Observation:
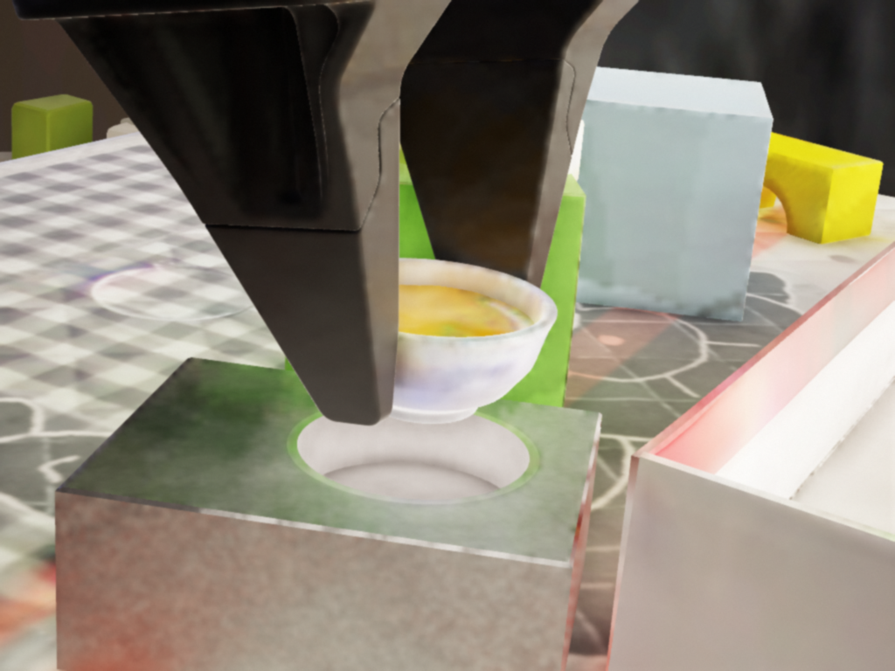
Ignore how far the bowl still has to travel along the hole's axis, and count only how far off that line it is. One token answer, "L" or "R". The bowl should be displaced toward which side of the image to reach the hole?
L
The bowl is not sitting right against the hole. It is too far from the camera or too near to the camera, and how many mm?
Too far from the camera, by 6.5 mm.
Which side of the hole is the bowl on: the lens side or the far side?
the far side
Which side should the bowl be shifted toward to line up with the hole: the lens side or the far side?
the lens side
